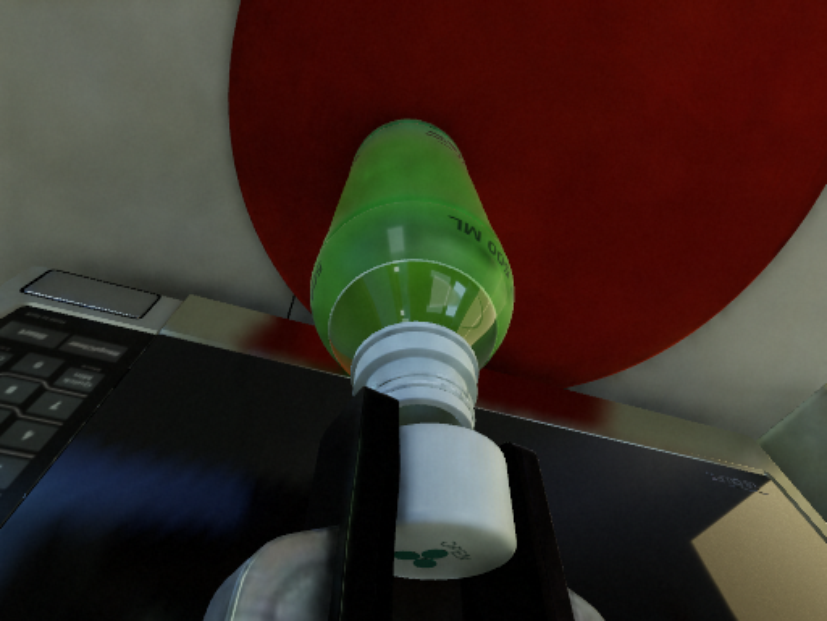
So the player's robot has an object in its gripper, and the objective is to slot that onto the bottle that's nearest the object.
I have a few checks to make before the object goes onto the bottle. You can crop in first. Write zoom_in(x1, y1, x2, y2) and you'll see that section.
zoom_in(240, 310, 520, 590)
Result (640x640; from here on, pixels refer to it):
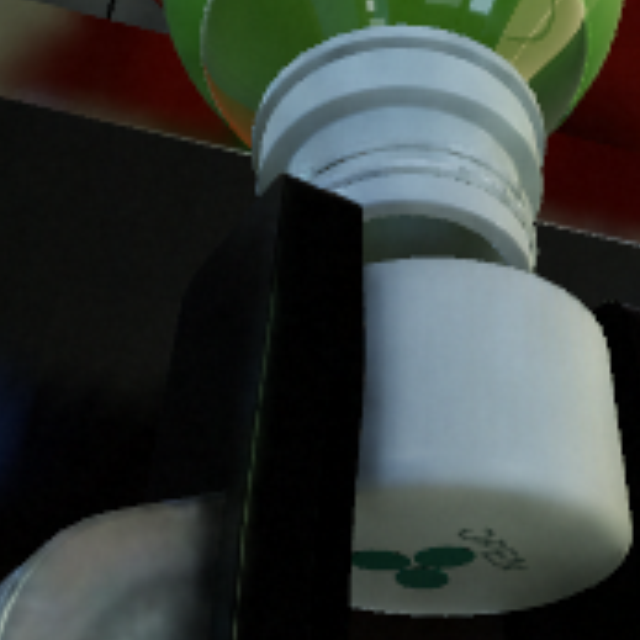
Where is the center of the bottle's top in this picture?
(403, 295)
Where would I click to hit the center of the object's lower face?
(433, 345)
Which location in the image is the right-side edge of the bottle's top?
(536, 289)
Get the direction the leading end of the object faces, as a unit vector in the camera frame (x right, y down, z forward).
[0.02, -0.67, 0.74]
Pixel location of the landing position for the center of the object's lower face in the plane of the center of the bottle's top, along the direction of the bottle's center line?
(430, 292)
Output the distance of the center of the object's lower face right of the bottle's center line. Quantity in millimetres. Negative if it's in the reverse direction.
+2.6
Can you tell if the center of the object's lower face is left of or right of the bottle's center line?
Right
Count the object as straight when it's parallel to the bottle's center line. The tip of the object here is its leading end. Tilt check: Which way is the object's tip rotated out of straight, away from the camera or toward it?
The tip is rotated 9° toward the camera.
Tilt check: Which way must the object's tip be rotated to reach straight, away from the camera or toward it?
The tip must be rotated 9° away from the camera.
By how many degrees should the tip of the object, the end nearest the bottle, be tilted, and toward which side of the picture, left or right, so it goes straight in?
3° to the left
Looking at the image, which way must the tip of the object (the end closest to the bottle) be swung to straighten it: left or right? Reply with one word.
left
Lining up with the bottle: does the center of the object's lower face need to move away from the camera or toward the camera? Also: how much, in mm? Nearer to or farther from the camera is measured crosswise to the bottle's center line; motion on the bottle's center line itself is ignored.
Away, 0.2 mm
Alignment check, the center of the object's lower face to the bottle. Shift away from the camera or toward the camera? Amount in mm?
Away, 0.2 mm
